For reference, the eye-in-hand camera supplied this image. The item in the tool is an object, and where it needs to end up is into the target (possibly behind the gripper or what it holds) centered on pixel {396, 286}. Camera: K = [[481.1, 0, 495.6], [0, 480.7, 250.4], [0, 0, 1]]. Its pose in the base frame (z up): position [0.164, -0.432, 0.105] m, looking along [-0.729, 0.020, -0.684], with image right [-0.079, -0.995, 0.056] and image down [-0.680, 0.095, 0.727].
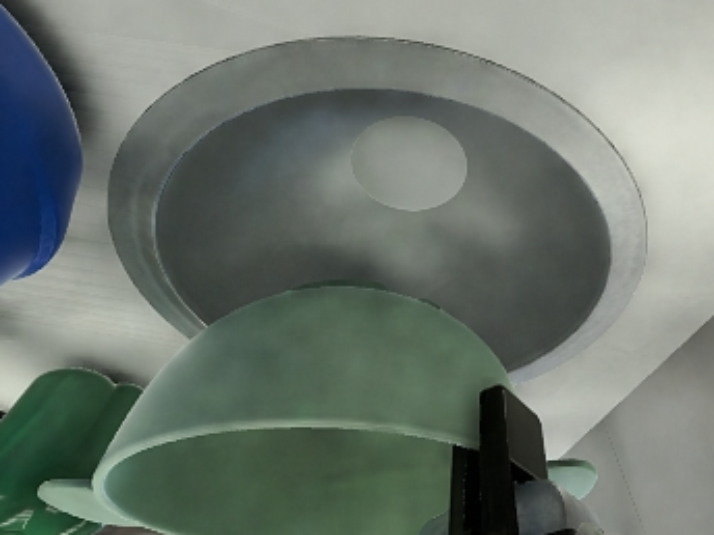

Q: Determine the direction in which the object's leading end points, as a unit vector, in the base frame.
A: [0.01, -0.01, -1.00]

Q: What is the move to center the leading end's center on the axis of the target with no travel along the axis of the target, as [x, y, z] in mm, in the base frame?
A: [25.8, -18.5, 0.0]

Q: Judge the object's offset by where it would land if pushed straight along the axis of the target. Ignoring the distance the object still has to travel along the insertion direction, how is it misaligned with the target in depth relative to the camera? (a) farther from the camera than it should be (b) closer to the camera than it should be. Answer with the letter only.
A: a

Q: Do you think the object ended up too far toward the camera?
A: No

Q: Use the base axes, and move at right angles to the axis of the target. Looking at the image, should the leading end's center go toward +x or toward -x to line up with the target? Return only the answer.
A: +x

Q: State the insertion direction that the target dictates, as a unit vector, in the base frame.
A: [0.00, 0.00, -1.00]

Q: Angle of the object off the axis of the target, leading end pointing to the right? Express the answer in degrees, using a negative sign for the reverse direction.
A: 0.3

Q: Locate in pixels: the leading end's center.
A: (362, 339)

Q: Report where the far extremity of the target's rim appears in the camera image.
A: (379, 387)

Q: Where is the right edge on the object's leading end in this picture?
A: (458, 349)

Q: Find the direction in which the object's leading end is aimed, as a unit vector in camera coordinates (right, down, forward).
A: [-0.05, -0.74, 0.67]

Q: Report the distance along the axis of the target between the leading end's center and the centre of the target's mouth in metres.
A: 0.003 m

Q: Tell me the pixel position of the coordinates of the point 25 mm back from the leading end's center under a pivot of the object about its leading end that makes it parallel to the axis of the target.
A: (352, 403)

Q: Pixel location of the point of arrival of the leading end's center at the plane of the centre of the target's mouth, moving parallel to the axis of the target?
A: (363, 333)
